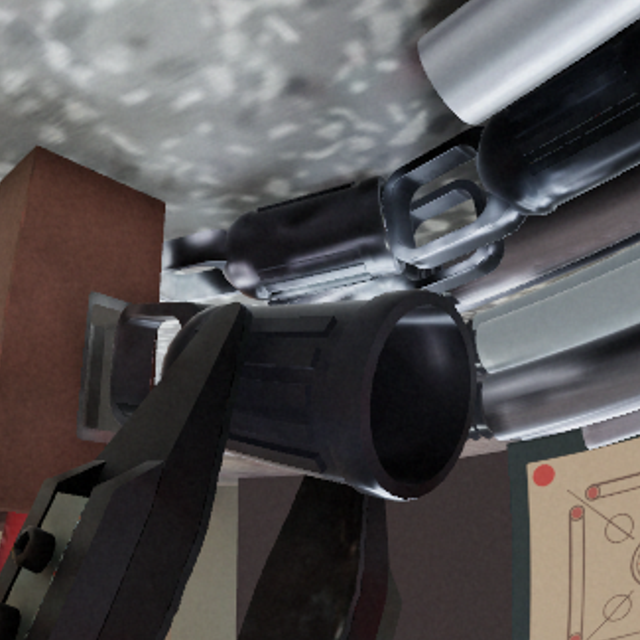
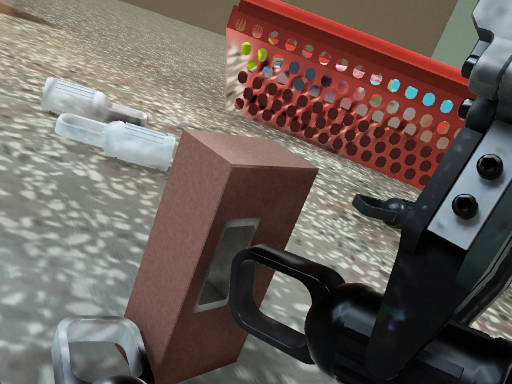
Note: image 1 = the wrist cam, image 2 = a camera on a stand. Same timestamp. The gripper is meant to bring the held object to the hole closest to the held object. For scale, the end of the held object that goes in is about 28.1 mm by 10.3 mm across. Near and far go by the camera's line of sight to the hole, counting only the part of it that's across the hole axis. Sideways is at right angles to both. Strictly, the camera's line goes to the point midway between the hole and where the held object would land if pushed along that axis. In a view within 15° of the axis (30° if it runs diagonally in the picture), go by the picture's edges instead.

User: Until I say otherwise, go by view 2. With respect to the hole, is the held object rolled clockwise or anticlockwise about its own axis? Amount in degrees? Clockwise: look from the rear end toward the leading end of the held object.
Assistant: 7° anticlockwise
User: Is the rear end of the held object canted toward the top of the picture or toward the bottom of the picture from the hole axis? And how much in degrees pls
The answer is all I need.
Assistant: 14° up
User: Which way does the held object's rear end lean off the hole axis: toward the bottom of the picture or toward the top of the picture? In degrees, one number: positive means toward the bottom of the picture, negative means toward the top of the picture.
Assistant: -14
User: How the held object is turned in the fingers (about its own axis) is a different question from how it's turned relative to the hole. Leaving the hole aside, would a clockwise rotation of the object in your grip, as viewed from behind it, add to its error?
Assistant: No
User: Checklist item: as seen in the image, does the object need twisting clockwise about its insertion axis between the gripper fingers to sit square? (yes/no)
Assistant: Yes
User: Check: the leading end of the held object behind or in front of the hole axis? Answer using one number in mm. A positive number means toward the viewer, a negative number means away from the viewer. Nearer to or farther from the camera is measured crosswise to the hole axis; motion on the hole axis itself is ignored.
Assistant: +0.1
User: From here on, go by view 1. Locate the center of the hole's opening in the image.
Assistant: (110, 368)
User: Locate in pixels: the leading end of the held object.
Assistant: (129, 363)
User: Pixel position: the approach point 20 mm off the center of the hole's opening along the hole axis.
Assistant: (159, 356)
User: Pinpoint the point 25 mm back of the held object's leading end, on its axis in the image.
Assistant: (186, 373)
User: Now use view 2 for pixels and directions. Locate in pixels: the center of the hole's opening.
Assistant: (226, 265)
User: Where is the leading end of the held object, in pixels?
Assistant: (238, 279)
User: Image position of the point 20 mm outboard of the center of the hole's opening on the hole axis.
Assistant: (264, 301)
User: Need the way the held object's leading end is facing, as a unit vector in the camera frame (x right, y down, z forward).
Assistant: [-0.76, -0.23, 0.61]
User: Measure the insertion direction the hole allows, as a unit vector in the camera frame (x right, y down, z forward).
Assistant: [-0.64, -0.47, 0.60]
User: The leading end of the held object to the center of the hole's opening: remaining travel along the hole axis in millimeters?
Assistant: 7.6 mm
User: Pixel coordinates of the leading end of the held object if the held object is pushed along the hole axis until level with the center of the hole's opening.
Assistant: (225, 266)
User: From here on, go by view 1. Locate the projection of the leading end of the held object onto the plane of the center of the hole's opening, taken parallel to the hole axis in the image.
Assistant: (112, 367)
